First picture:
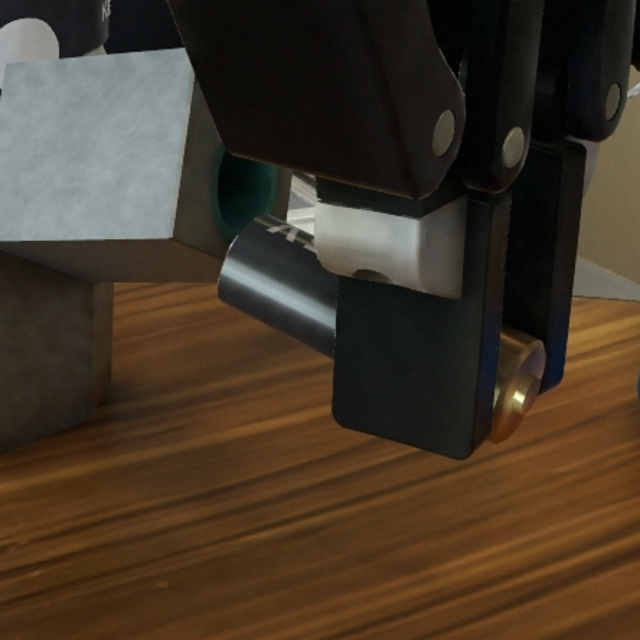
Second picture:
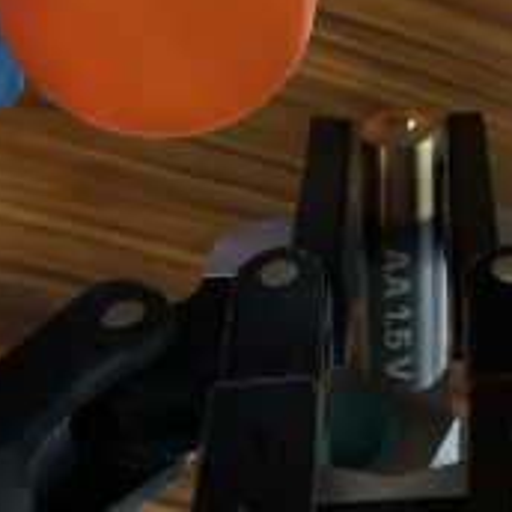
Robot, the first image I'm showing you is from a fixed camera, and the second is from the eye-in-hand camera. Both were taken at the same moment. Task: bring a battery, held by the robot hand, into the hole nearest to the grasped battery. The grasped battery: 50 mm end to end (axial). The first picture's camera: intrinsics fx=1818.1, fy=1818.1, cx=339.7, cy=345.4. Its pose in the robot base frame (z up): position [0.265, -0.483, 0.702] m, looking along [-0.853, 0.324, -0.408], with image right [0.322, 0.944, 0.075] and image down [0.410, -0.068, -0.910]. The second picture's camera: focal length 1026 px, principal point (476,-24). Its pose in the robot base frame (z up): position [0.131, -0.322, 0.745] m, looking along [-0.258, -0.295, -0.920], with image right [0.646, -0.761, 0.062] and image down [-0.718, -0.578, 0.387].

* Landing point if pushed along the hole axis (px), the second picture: (405,389)
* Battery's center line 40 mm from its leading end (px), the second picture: (402,168)
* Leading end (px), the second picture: (404,374)
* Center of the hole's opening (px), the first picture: (244,181)
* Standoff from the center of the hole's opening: 5.2 mm
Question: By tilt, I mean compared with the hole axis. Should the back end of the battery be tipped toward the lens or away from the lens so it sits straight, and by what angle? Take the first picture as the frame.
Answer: Toward the lens, 6°
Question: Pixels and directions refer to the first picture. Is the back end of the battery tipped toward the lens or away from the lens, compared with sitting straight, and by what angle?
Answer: Away from the lens, 6°
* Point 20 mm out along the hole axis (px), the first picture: (354,177)
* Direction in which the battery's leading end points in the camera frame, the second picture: [-0.01, 0.97, 0.25]
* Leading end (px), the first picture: (243,256)
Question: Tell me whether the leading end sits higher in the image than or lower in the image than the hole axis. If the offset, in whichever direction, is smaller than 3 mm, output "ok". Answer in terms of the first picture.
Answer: Lower
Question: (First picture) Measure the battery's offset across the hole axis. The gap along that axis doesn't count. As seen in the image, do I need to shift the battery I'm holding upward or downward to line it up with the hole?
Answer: upward
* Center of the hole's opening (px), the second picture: (343,440)
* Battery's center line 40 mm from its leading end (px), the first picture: (473,366)
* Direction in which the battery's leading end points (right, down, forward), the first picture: [-0.83, -0.41, 0.39]
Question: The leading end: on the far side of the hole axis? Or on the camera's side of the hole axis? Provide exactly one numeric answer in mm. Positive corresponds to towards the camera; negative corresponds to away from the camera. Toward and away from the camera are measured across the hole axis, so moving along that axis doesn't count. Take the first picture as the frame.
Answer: 8.3
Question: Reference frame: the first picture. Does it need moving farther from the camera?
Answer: Yes.
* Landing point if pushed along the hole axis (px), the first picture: (214,257)
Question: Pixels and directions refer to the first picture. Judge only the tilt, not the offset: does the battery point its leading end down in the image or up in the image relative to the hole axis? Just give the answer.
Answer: Up
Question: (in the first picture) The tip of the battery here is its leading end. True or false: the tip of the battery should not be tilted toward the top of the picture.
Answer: True
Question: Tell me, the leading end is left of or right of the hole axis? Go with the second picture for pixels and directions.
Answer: Right
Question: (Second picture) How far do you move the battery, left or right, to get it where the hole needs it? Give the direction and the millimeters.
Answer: 11.5 mm left
